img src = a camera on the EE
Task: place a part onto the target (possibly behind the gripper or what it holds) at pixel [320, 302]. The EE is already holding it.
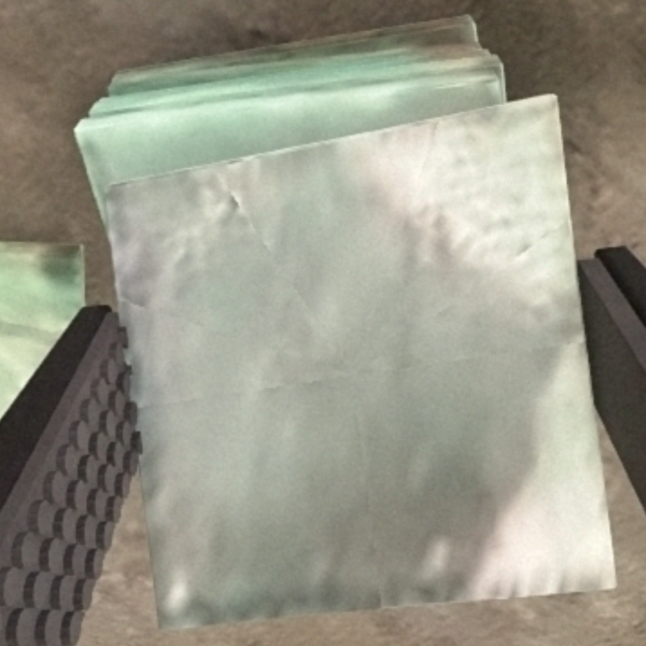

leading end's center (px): (353, 360)
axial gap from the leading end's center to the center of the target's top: 13.5 mm
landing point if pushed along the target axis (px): (350, 302)

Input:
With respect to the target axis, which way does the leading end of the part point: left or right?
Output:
right

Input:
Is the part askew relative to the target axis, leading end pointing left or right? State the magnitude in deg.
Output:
right, 3°

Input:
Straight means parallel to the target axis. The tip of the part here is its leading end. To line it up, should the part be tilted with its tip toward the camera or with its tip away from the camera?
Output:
Tilt it 21° with its tip toward the camera.

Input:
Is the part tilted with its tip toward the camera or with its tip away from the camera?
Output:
It's tilted 21° with its tip away from the camera.

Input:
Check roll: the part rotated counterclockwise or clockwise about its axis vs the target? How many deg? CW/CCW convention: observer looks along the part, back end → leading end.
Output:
clockwise, 1°
